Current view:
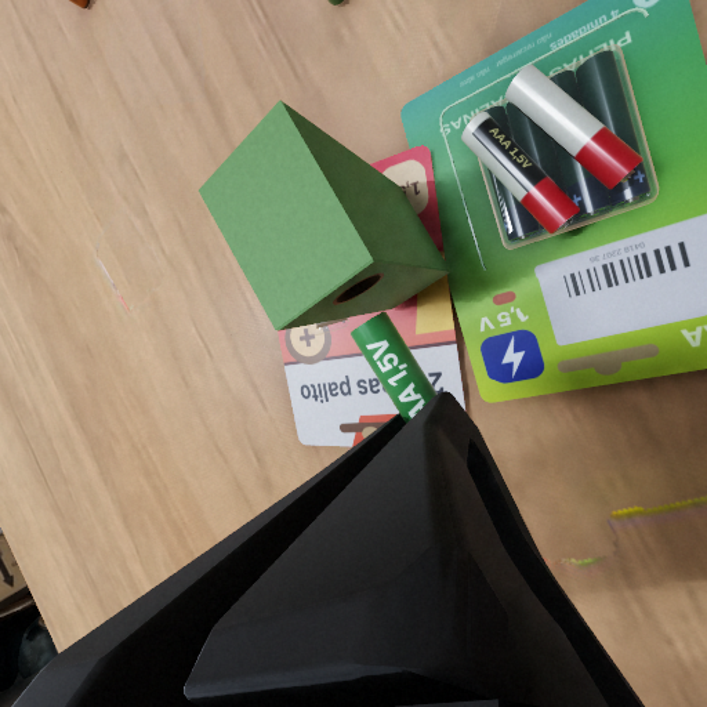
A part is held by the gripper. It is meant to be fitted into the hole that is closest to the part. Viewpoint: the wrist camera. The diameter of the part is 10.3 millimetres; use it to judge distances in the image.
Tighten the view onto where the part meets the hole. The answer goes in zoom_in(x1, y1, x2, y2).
zoom_in(250, 200, 490, 440)
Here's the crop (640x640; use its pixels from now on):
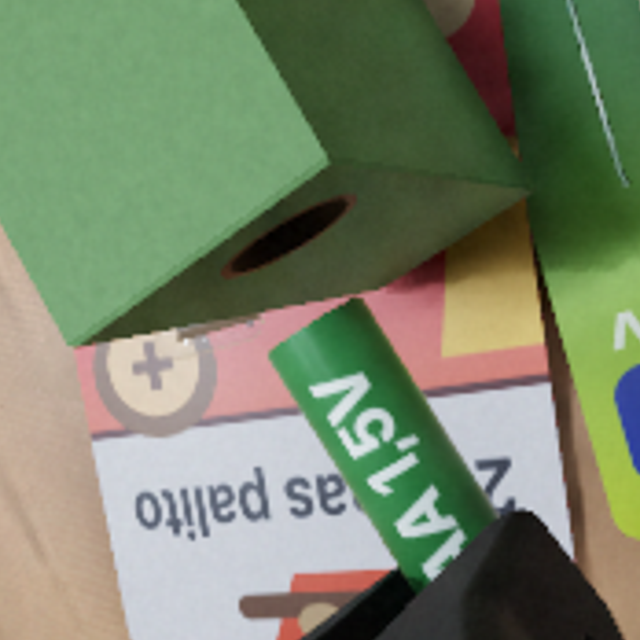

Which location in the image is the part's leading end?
x=311, y=323

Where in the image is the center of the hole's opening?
x=289, y=237

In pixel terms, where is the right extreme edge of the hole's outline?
x=348, y=202

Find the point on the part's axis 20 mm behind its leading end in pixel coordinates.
x=428, y=508

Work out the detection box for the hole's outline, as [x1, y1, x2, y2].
[230, 199, 348, 273]

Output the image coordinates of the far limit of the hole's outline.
x=295, y=249

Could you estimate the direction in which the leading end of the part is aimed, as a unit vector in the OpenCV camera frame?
[-0.53, -0.85, -0.01]

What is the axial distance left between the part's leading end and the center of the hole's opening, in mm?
7.8 mm

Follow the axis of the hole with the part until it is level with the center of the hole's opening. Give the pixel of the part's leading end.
x=269, y=249

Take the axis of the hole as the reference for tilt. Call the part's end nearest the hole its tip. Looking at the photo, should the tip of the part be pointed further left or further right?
It should be pointed further right.

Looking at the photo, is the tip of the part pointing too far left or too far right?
It's pointing too far left.

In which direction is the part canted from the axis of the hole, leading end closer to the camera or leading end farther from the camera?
Closer
